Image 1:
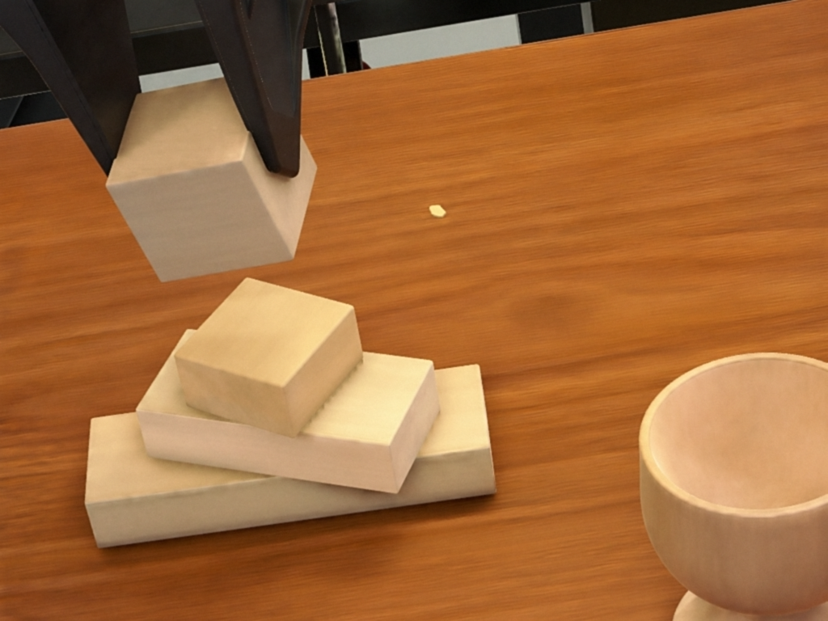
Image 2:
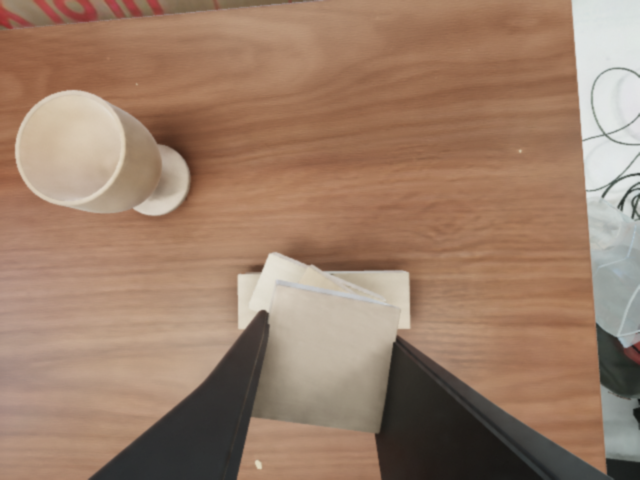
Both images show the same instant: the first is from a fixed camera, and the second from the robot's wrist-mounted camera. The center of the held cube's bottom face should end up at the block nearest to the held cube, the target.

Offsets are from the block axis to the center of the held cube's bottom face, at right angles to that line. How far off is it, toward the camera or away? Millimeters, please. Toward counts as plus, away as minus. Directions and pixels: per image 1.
+0.6 mm
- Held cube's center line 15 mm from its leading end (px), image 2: [319, 345]
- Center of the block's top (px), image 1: [263, 329]
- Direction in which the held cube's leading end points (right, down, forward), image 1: [0.34, 0.69, 0.63]
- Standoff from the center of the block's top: 28.5 mm
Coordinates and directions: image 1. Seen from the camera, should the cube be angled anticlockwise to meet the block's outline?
No
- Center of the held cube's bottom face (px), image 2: [312, 332]
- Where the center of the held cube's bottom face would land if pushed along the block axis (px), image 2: [318, 312]
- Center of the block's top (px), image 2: [318, 313]
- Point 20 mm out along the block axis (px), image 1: [247, 256]
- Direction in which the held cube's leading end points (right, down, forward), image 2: [-0.16, 0.08, 0.98]
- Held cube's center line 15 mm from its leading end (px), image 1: [212, 172]
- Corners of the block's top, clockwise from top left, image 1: [245, 275], [355, 304], [282, 387], [171, 354]
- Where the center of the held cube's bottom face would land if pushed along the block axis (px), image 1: [263, 331]
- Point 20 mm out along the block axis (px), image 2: [314, 326]
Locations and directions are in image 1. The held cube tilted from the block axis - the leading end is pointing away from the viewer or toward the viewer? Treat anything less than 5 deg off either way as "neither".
neither
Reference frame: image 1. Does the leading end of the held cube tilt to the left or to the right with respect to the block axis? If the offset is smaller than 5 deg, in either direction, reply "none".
Right
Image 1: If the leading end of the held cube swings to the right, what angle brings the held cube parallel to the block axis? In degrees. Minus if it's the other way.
-13
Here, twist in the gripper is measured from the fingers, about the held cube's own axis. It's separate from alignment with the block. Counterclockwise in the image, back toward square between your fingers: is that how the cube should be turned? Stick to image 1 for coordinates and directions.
Yes
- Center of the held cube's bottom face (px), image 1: [240, 225]
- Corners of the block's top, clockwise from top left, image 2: [308, 265], [366, 303], [328, 363], [270, 324]
